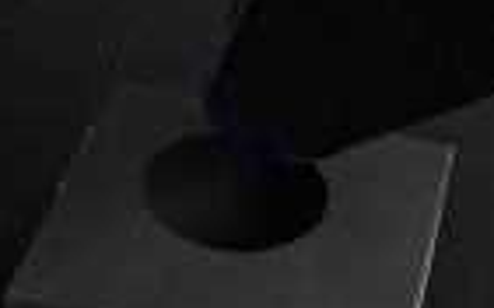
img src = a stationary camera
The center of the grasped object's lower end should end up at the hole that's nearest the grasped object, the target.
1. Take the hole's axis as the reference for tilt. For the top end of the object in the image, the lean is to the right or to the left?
right
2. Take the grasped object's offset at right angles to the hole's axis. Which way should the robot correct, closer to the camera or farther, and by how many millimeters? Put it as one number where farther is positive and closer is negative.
-7.0 mm
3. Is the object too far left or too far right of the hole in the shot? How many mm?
Right, 3.2 mm
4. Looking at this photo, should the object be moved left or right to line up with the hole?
It should be moved left.
